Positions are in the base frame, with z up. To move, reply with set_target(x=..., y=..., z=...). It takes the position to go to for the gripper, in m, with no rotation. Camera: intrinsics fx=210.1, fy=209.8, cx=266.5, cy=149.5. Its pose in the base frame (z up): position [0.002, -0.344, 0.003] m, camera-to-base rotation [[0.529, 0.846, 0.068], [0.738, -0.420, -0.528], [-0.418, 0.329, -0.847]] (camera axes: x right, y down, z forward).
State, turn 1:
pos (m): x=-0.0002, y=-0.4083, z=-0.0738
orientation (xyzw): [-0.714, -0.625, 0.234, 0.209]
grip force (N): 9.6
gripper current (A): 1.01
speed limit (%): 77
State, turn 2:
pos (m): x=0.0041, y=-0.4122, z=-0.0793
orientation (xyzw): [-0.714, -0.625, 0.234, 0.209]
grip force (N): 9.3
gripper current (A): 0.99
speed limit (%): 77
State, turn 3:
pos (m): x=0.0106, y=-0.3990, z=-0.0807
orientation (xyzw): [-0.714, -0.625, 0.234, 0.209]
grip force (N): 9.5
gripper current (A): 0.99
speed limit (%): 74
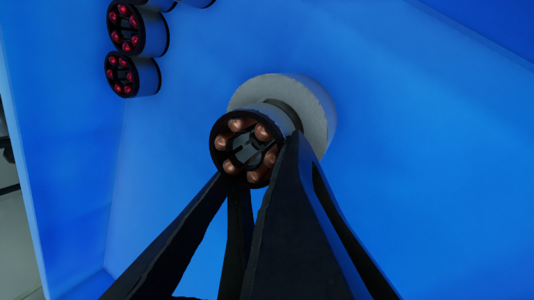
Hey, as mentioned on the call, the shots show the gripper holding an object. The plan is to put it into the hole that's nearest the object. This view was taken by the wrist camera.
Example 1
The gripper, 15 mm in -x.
set_target(x=-0.0044, y=-0.3990, z=-0.0807)
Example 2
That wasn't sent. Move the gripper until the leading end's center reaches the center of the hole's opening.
set_target(x=0.0105, y=-0.3986, z=-0.0881)
